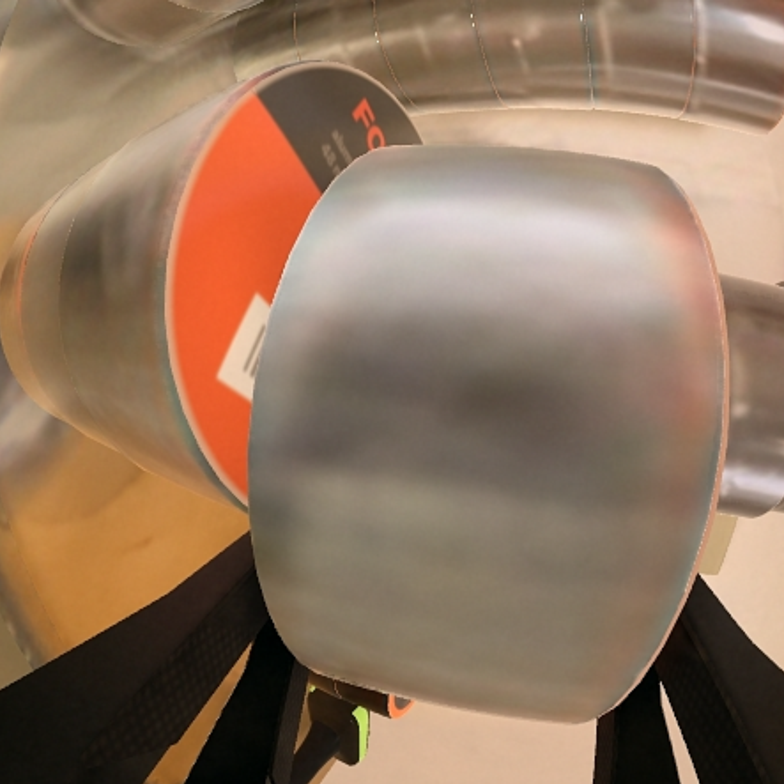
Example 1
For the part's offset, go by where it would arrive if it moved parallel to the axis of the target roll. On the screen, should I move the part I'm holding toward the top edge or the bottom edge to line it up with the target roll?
top

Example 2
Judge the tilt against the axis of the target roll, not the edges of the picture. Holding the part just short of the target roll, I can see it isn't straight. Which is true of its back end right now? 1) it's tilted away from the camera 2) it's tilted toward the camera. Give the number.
1

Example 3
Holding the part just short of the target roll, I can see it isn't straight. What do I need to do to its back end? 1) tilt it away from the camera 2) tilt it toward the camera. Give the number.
2
